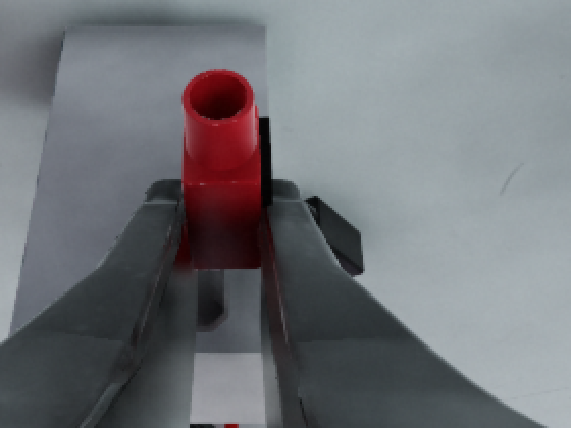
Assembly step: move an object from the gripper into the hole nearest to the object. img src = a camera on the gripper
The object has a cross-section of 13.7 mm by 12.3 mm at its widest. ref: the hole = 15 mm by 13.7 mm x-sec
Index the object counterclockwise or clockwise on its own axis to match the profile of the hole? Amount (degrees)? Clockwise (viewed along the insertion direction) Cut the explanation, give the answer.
Clockwise, 1.1°
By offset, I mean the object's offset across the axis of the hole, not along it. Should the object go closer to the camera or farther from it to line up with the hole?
Farther
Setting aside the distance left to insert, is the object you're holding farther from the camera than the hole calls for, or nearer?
Nearer
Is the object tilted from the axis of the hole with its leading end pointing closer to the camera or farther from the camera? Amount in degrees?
Farther, 0.6°
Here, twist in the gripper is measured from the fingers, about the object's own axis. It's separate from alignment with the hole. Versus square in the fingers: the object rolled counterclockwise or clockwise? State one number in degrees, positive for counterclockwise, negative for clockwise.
1.4
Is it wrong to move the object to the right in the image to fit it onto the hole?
Yes
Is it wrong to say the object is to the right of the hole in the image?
No
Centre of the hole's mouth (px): [184, 284]
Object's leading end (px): [231, 229]
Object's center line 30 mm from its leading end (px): [224, 111]
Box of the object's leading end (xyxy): [191, 191, 273, 271]
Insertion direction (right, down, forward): [0.01, 0.67, 0.74]
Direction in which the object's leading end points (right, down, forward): [0.03, 0.66, 0.75]
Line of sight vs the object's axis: 30.3°
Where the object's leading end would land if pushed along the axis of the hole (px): [233, 291]
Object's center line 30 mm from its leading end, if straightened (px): [228, 109]
